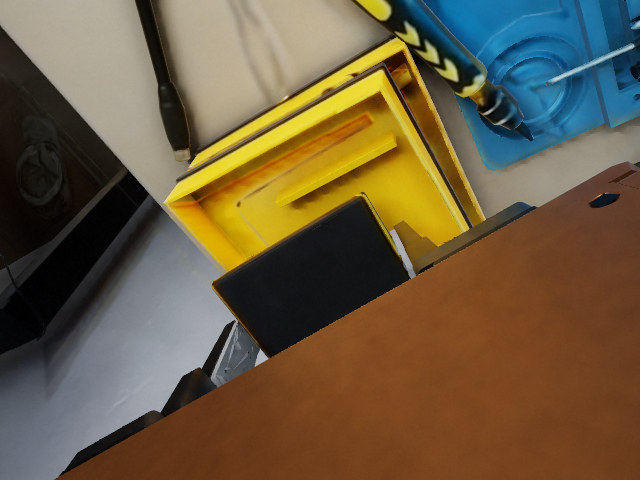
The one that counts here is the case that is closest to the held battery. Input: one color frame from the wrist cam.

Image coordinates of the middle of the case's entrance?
[367, 289]
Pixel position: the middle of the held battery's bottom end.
[344, 322]
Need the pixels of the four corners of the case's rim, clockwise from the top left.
[168, 205], [378, 77], [533, 359], [360, 413]
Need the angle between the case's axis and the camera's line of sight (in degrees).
40.9°
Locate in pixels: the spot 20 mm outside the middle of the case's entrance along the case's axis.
[368, 322]
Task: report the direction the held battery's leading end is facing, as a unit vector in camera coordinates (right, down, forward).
[-0.06, -0.38, 0.92]
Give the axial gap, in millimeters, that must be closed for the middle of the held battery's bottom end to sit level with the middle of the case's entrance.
17.0 mm
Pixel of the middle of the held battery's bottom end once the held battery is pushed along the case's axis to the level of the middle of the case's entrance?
[345, 294]
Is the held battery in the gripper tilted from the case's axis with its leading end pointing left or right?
left
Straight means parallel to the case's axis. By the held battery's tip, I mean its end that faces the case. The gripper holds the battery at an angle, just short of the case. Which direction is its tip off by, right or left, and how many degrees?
Left, 7.6 degrees
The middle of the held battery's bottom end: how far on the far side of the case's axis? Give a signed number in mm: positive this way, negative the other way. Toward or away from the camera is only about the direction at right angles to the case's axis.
3.3
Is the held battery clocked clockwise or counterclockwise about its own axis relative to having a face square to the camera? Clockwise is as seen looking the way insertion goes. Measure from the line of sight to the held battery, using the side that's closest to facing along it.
counterclockwise
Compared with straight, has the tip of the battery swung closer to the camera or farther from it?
farther
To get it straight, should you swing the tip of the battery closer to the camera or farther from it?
closer
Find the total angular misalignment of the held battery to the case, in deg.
14.5°
